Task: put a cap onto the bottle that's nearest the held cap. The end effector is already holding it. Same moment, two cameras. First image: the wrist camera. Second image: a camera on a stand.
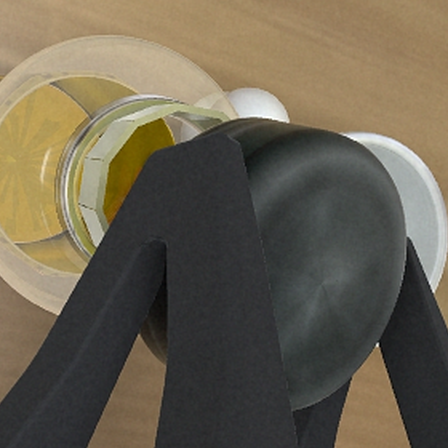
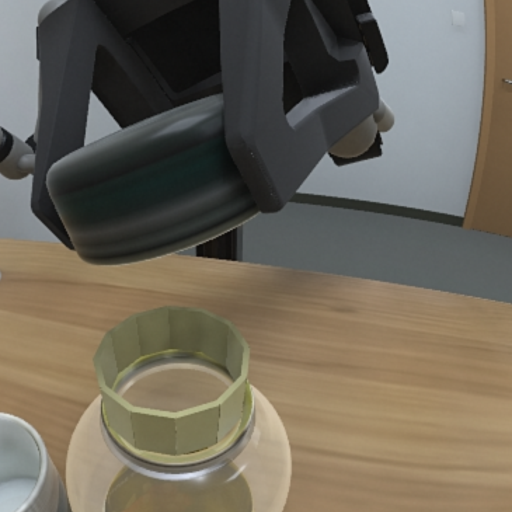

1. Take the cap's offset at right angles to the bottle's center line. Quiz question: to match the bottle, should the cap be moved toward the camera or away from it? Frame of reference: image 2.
Toward it

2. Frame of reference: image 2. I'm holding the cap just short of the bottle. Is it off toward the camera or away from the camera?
It's off away from the camera.

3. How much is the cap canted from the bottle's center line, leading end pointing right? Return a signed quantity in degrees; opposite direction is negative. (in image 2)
16

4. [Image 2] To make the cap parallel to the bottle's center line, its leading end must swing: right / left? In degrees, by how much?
Left, 16 degrees

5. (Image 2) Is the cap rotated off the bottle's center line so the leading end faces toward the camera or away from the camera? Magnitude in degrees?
Toward, 9 degrees
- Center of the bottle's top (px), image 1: (185, 198)
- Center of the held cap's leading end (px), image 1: (237, 251)
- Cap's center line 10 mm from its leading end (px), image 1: (281, 268)
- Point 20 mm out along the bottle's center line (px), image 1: (226, 207)
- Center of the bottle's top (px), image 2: (171, 354)
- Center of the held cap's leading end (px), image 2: (178, 211)
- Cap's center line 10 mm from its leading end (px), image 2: (159, 163)
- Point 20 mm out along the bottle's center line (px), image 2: (166, 280)
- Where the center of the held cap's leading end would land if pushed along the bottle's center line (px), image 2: (185, 336)
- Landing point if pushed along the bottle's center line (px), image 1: (171, 229)
